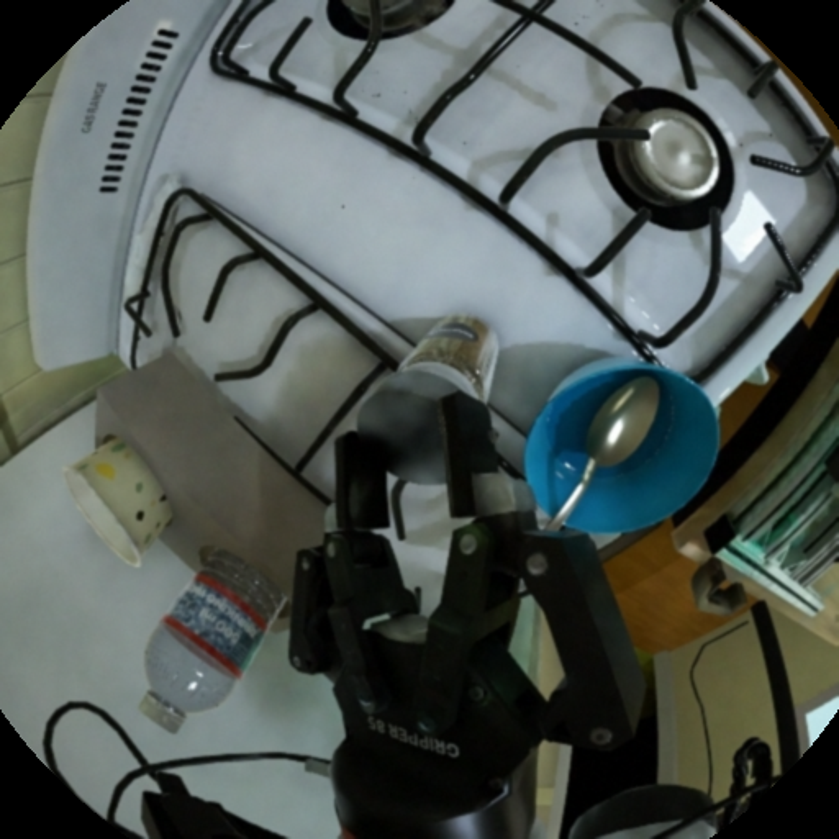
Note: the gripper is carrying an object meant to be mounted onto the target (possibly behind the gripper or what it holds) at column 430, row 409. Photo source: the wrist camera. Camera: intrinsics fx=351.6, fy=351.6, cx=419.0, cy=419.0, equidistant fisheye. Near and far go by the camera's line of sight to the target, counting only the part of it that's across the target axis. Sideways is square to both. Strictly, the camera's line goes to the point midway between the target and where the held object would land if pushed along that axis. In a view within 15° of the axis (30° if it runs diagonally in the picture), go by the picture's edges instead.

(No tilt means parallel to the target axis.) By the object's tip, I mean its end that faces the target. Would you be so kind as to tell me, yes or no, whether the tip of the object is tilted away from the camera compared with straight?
No

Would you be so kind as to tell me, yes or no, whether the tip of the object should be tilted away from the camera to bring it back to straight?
Yes

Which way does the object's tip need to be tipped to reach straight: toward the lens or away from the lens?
Away from the lens, by 9°.
